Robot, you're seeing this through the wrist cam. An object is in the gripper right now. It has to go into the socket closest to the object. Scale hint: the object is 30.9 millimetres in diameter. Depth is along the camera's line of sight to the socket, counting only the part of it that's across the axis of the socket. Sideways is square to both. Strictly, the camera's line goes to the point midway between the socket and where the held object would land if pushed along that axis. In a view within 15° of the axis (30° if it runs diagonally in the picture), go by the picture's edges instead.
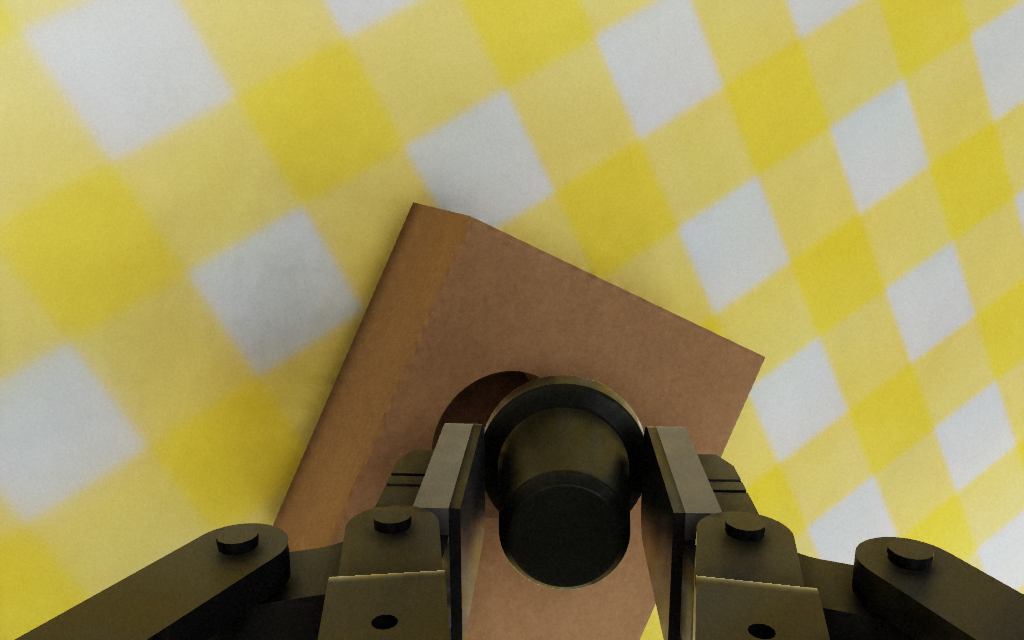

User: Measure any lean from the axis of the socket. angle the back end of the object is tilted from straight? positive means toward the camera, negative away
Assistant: +19°
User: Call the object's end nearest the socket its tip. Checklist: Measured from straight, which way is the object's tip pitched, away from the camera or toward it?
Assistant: The tip is pitched 19° away from the camera.
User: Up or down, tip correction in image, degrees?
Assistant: Down 19°
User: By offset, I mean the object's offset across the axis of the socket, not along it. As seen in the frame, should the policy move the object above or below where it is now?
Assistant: Below
